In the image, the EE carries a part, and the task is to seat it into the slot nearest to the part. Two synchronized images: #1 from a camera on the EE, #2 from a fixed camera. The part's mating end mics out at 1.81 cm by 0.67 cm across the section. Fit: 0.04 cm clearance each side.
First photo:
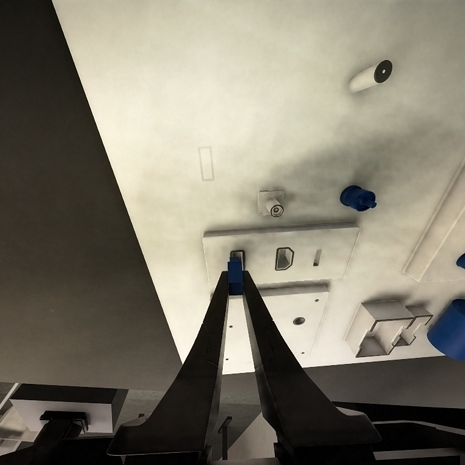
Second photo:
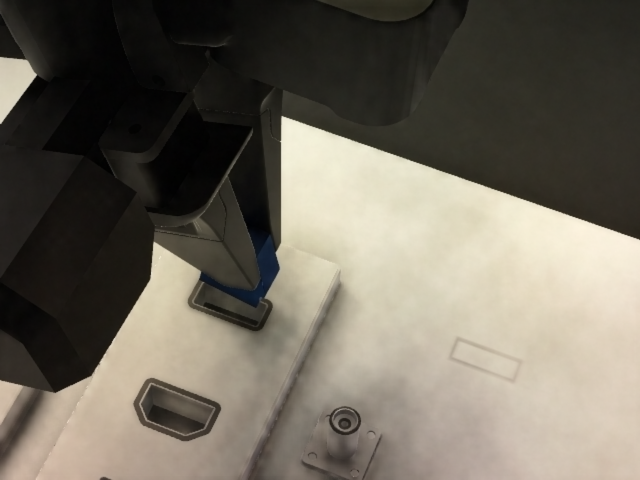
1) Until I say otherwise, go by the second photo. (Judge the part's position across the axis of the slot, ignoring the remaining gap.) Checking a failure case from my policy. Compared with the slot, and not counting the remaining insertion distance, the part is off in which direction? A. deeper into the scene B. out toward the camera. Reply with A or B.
A
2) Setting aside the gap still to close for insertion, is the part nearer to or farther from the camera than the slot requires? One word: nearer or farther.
farther
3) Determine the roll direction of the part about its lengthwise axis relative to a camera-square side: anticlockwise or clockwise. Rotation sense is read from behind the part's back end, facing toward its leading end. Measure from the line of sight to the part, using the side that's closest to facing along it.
clockwise
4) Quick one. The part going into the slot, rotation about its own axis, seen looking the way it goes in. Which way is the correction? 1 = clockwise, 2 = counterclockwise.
2
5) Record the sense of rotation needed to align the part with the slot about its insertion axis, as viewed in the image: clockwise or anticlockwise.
anticlockwise
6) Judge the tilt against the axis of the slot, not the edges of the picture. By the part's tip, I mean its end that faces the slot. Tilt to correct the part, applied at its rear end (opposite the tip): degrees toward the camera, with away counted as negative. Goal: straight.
-2.8°
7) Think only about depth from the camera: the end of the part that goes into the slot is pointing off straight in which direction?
Away from the camera
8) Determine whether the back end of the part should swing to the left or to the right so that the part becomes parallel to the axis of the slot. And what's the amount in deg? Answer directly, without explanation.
left, 8.9°
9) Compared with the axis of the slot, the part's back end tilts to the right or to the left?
right
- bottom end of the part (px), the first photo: [234, 267]
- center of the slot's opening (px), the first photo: [237, 262]
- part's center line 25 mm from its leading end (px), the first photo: [235, 288]
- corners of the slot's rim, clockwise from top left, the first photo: [232, 252], [242, 251], [242, 271], [233, 272]
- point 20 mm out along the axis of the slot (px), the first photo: [240, 280]
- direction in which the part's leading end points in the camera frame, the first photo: [-0.03, -0.32, 0.95]
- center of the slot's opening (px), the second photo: [230, 303]
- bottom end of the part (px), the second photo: [232, 285]
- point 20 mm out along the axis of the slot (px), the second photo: [229, 265]
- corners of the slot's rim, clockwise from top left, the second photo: [204, 281], [267, 305], [256, 326], [193, 302]
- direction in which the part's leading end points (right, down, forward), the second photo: [-0.20, 0.51, 0.84]
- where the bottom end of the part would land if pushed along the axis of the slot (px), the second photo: [232, 294]
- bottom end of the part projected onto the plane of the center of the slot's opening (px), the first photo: [233, 263]
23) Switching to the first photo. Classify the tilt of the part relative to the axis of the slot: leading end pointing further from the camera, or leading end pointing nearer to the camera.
further
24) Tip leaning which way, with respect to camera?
Away from the camera.
